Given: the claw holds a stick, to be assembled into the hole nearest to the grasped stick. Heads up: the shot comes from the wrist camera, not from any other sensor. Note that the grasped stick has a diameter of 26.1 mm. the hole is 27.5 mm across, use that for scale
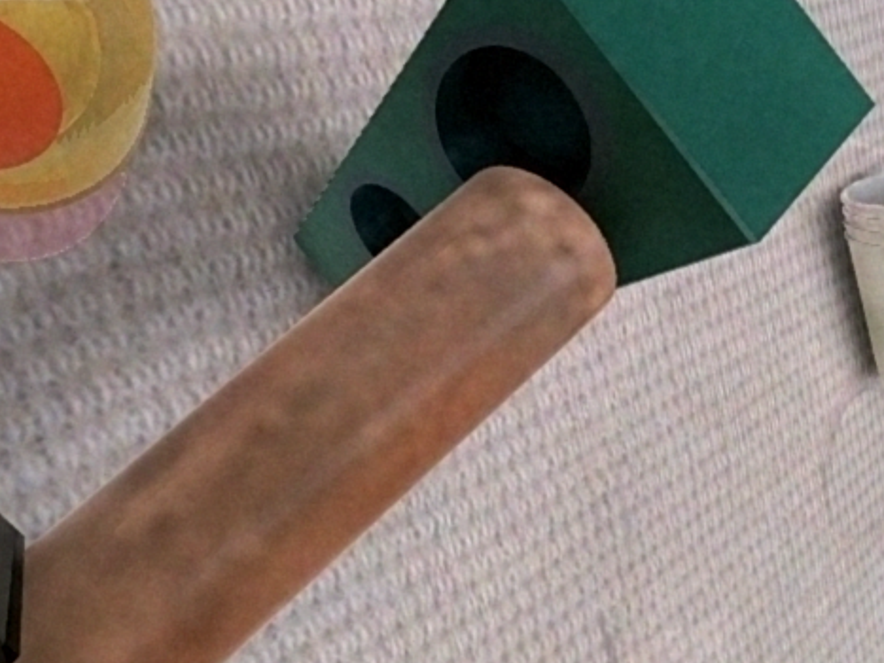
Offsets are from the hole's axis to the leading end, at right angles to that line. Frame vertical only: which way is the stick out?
Toward the bottom

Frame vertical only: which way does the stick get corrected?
Toward the top

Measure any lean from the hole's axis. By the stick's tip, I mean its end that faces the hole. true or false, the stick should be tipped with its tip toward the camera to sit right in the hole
false

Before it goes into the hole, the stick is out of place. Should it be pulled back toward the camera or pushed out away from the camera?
Pushed out

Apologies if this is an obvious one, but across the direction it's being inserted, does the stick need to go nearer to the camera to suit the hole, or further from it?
further

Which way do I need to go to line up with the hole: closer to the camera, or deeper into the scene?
Deeper into the scene.
